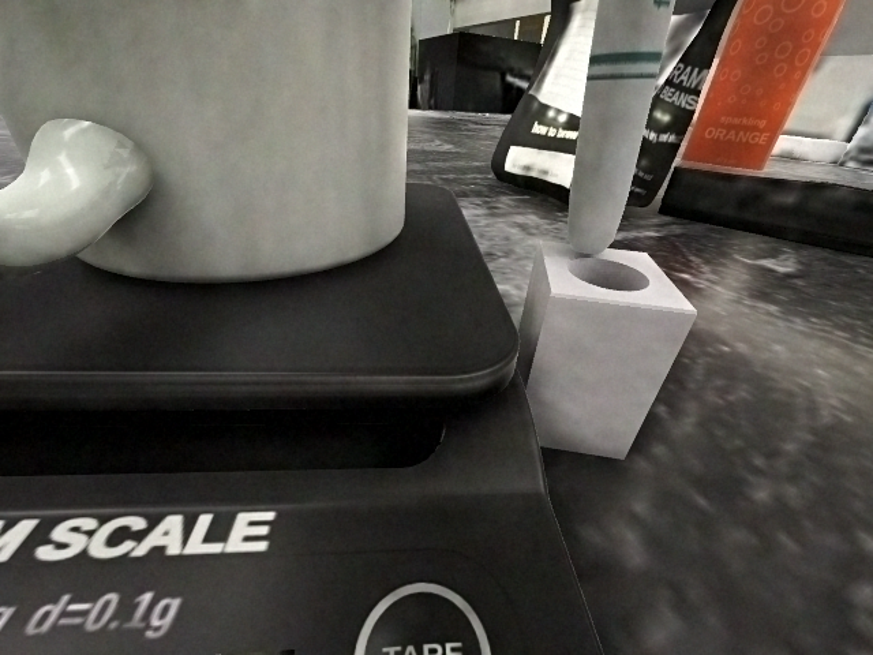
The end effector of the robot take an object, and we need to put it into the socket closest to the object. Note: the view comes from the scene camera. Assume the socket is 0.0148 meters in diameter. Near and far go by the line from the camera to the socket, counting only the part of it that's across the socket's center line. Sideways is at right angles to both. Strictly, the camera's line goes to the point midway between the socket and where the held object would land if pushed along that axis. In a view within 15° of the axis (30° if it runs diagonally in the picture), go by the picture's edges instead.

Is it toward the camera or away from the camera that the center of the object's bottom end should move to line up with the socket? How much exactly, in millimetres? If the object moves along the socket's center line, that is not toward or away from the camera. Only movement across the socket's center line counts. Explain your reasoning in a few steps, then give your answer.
Lower end at [587, 251], socket at [607, 273]
Gap along the axis ≈ 1.0 mm
Pushed straight in, it lands at [585, 256]
Its miss has a component of 12.1 px away from the camera
Scale that way ≈ 1.76 px/mm
Offset = 12.1 / 1.76 = 6.9 mm
Final answer: Toward, 6.9 mm

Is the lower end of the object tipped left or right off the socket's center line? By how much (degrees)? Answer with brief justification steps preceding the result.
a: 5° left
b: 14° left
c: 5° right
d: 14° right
Lower end at [587, 251]
30 mm back along its center line: [620, 78]
If it were straight, that would be at [638, 78]
The difference has a component of 17.2 px left
At about 6.48 px/mm, that's 17.2 / 6.48 = 2.7 mm
Its rear end leans asin(2.7 / 30) = 5° that way, so its lower end points right
Final answer: c

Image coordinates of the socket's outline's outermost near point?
[603, 288]

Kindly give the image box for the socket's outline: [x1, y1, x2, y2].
[567, 258, 649, 291]

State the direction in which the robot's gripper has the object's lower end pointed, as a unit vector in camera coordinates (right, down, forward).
[0.02, 0.85, 0.52]
